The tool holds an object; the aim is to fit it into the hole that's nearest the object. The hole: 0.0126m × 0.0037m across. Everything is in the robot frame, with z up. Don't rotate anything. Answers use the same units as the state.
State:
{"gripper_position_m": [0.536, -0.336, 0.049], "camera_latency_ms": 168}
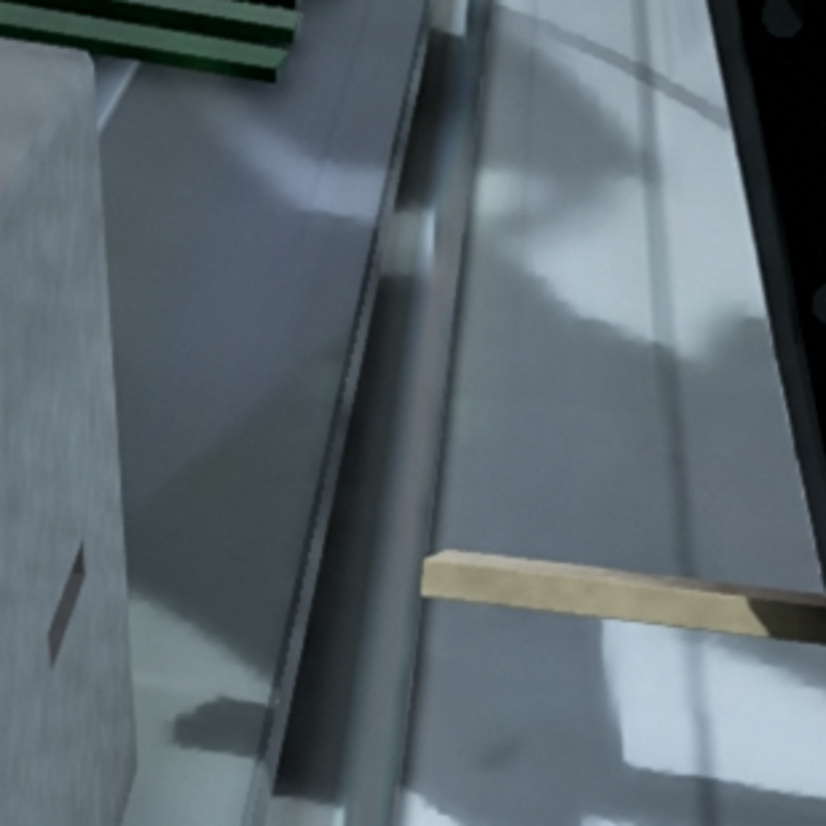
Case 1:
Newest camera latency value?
168 ms
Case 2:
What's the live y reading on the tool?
-0.336
